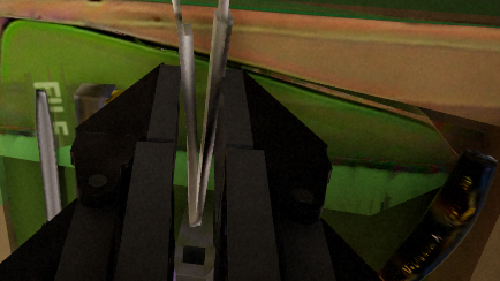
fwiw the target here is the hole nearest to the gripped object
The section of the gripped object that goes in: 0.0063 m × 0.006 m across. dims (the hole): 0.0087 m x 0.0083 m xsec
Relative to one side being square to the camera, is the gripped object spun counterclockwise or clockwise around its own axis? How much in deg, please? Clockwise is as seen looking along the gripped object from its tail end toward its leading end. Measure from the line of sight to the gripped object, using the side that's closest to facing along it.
counterclockwise, 7°

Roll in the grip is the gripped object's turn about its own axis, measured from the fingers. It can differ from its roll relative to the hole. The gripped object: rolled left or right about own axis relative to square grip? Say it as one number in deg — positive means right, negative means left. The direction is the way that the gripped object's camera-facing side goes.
6

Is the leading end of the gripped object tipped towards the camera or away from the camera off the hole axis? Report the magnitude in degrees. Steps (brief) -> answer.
Leading end at (194, 219)
50 mm back along its center line: (200, 110)
If it were straight, that would be at (198, 97)
The difference has a component of 11.4 px towards the camera
At about 1.68 px/mm, that's 11.4 / 1.68 = 6.8 mm
Its tail end leans asin(6.8 / 50) = 8° that way, so its leading end points away from the camera
Answer: away, 8°

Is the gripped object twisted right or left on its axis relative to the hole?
right
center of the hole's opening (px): (193, 255)
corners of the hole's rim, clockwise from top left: (183, 245), (205, 247), (204, 265), (180, 262)
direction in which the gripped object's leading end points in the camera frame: [0.00, 0.82, 0.57]
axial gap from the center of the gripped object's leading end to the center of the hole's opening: 19.1 mm
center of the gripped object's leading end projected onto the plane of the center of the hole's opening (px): (193, 258)
